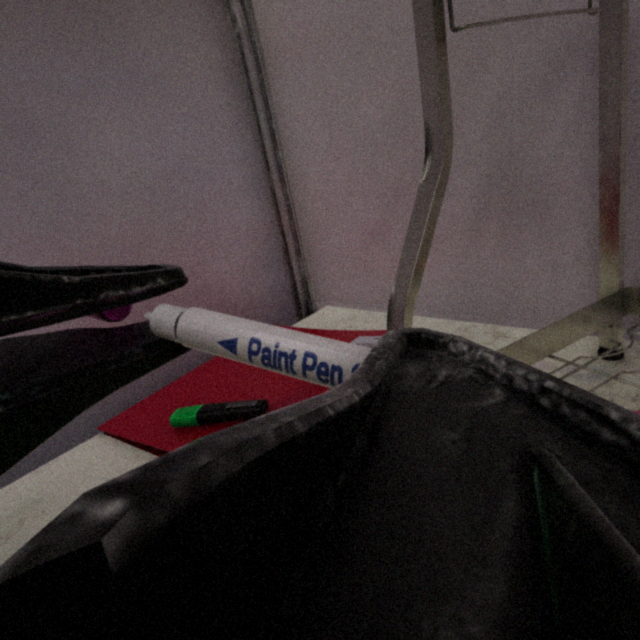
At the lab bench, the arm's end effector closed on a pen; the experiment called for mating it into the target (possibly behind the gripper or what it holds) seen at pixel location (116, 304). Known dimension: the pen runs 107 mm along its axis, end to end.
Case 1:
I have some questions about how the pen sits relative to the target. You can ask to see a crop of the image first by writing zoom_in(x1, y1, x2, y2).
zoom_in(0, 180, 290, 470)
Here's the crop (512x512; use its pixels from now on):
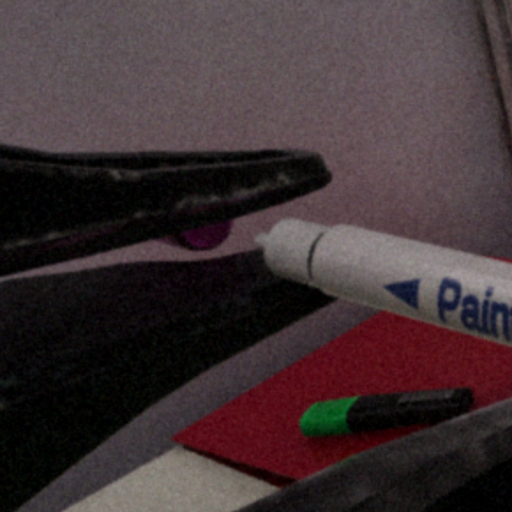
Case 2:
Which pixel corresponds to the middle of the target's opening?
[205, 220]
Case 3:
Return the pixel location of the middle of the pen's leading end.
[257, 239]
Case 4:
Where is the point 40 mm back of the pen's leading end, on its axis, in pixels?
[505, 304]
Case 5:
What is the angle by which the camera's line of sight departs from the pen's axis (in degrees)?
44 degrees
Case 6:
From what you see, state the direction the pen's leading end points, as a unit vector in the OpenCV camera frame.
[-0.88, -0.19, 0.44]
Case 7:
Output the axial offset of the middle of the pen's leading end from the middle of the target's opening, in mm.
30 mm
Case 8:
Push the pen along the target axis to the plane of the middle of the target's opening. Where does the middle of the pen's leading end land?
[156, 218]
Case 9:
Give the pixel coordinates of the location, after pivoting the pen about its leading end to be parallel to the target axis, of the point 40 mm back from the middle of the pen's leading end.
[459, 283]
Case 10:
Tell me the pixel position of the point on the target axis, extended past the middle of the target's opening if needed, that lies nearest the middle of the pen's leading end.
[308, 241]
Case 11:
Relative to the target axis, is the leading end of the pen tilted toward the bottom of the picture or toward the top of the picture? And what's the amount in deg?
Up, 2 degrees
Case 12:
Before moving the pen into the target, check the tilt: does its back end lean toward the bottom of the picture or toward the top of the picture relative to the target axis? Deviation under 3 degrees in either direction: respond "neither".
neither
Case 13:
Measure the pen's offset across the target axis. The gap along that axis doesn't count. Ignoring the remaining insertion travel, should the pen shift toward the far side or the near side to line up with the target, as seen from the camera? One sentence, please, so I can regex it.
It should shift toward the far side.
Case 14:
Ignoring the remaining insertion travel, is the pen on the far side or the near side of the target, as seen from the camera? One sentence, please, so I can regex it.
It is on the near side.
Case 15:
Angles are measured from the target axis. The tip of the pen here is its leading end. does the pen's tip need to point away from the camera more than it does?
yes
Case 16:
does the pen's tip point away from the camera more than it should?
no
